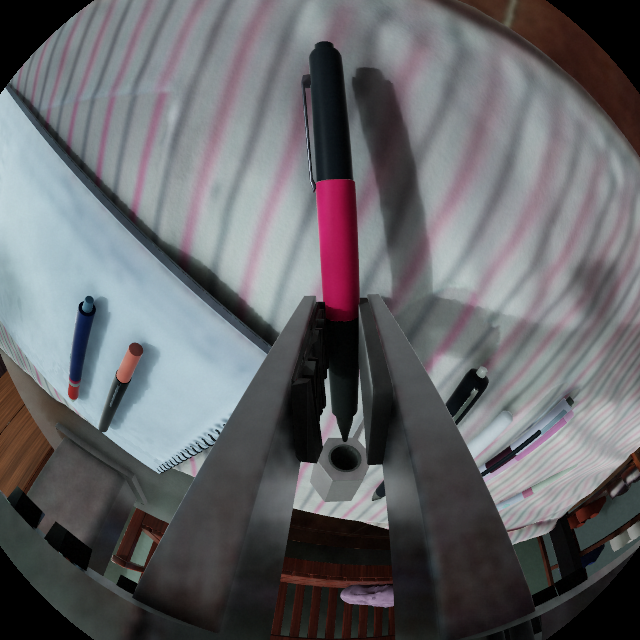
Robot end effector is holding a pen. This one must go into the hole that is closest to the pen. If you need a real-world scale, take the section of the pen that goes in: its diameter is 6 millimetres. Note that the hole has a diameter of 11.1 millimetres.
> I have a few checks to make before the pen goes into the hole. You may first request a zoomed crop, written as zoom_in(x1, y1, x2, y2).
zoom_in(280, 380, 400, 500)
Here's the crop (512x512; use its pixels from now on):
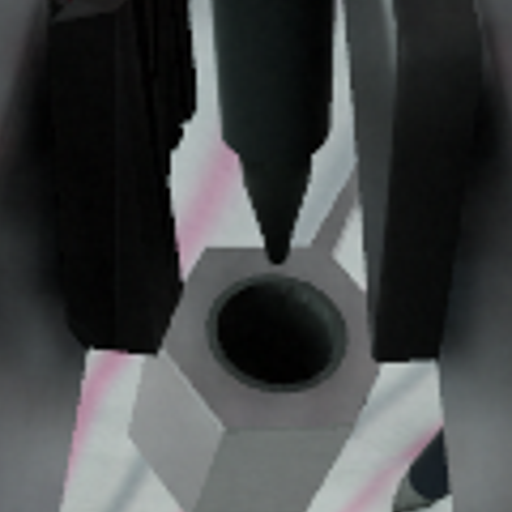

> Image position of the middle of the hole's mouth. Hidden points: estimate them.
(277, 332)

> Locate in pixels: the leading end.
(277, 256)

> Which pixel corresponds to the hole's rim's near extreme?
(260, 381)

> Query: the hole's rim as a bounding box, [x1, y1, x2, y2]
[216, 282, 337, 384]

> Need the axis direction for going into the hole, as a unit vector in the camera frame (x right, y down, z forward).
[-0.12, 0.86, 0.50]

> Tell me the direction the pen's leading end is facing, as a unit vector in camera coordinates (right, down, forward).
[0.06, 0.93, 0.36]

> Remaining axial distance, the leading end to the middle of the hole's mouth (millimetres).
2.1 mm

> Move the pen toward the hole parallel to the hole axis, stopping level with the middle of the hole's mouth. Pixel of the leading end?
(273, 268)

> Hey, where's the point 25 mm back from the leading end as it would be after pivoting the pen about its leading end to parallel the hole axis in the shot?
(334, 77)

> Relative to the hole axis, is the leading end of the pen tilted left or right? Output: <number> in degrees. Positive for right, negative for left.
+13

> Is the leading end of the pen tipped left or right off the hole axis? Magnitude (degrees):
Right, 13 degrees

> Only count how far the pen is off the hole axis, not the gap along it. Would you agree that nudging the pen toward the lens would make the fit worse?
No

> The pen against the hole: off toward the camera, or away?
away

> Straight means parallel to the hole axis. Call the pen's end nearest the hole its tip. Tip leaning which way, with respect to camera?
Toward the camera.

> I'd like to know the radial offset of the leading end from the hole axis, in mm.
7.2 mm
